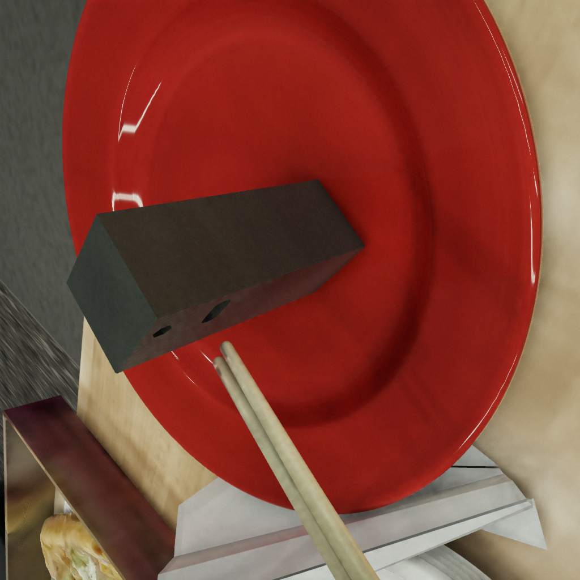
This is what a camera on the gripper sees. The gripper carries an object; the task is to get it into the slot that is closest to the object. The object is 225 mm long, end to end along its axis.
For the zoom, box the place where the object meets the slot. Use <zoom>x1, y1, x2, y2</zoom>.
<zoom>100, 250, 310, 460</zoom>
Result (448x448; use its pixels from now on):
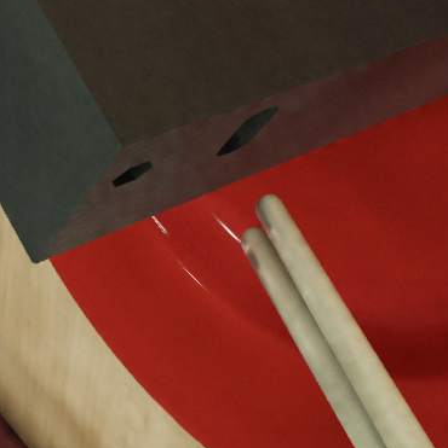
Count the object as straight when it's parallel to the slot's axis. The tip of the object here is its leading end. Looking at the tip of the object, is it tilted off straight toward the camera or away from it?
Away
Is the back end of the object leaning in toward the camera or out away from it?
toward
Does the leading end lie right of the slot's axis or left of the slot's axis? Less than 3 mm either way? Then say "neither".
left
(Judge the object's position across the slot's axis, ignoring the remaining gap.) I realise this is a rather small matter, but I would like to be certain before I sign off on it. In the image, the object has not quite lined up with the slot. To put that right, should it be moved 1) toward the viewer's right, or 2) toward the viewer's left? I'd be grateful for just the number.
1
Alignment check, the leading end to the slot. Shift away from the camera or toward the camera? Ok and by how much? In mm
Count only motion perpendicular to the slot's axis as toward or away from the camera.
away, 0.5 mm
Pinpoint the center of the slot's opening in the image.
(247, 131)
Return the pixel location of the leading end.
(256, 216)
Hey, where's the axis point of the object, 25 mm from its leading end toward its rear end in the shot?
(345, 365)
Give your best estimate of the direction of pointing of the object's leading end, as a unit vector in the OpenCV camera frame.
[-0.52, -0.68, 0.51]
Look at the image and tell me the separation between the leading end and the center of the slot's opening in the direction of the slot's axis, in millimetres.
11.2 mm
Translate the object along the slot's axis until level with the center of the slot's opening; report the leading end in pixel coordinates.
(216, 149)
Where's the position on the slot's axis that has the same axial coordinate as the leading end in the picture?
(288, 198)
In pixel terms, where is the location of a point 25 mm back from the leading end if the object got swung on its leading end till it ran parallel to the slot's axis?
(352, 375)
